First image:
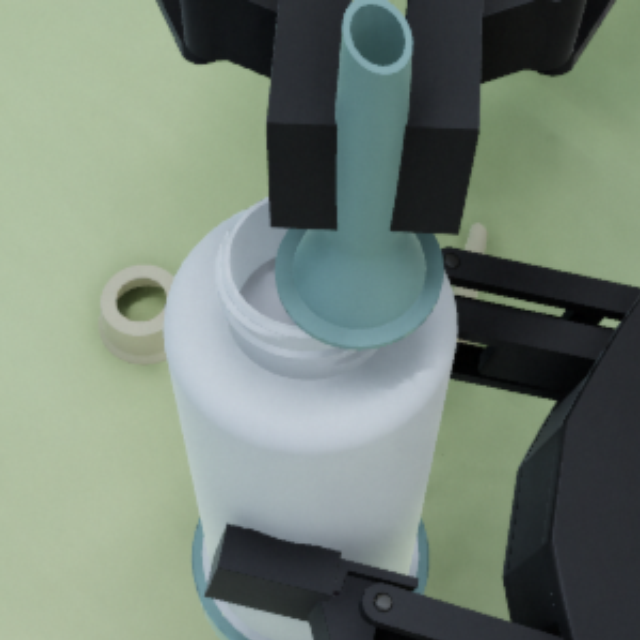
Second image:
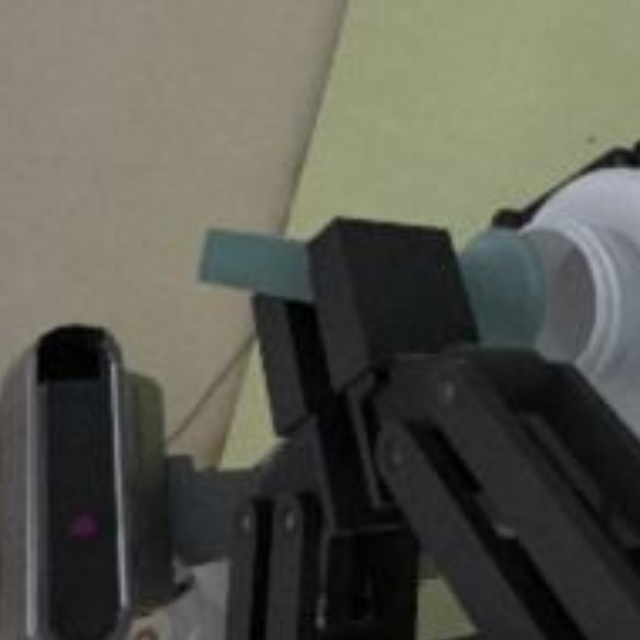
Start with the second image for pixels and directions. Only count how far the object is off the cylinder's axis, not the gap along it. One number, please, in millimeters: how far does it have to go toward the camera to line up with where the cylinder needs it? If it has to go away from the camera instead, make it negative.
+7 mm
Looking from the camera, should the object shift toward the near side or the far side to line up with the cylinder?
Near side
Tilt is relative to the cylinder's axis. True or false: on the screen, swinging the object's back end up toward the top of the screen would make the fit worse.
True
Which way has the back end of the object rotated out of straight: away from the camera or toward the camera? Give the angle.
Away from the camera, 3.2°
